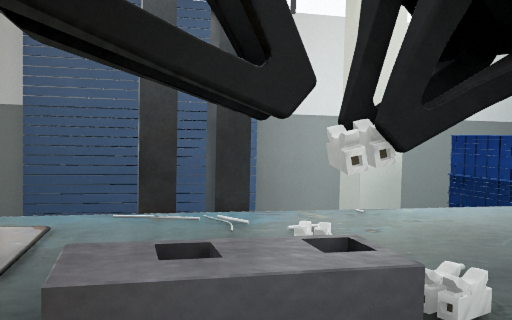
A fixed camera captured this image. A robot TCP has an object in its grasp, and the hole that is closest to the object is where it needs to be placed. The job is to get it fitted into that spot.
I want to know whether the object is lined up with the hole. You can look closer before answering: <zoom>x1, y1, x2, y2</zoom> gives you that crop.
<zoom>270, 50, 510, 290</zoom>
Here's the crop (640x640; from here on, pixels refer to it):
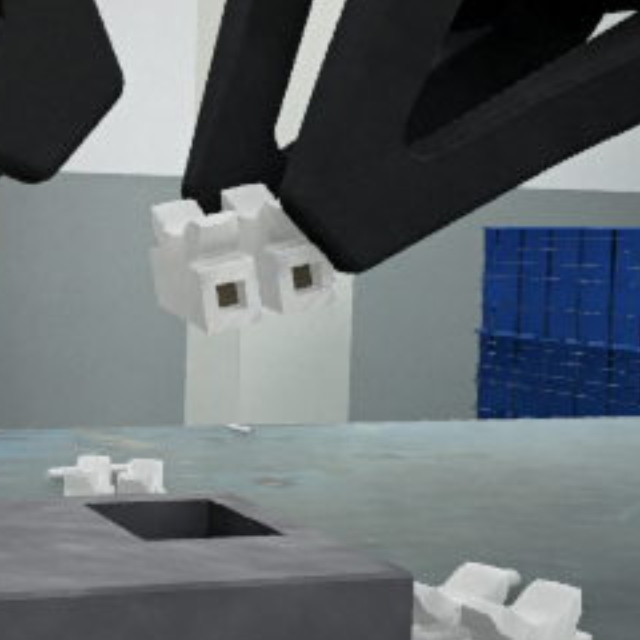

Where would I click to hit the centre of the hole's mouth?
(179, 518)

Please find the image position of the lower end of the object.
(244, 305)

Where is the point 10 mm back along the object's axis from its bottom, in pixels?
(232, 230)

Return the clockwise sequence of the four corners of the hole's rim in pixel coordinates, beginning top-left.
(81, 503), (209, 498), (287, 534), (144, 541)

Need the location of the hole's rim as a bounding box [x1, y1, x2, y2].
[81, 498, 287, 541]

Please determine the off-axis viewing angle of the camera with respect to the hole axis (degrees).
78°

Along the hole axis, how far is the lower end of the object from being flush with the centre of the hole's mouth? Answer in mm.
27 mm

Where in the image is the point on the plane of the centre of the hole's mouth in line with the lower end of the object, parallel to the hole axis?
(237, 514)

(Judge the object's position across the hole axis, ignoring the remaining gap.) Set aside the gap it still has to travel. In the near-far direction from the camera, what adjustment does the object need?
Move it nearer the camera.

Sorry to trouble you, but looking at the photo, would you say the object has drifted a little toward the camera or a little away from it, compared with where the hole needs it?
away

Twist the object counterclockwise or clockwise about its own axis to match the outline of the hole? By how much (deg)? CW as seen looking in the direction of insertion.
counterclockwise, 6°

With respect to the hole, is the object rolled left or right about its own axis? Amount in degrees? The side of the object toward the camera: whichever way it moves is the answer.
left, 6°

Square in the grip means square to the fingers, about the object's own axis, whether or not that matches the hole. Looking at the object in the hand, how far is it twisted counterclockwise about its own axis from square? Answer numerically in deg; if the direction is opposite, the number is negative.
-15

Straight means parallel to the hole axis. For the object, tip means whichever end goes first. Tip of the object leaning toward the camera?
No

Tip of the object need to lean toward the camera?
Yes

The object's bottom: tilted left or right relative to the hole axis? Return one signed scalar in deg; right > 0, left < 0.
11

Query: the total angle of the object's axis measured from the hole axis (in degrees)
16°
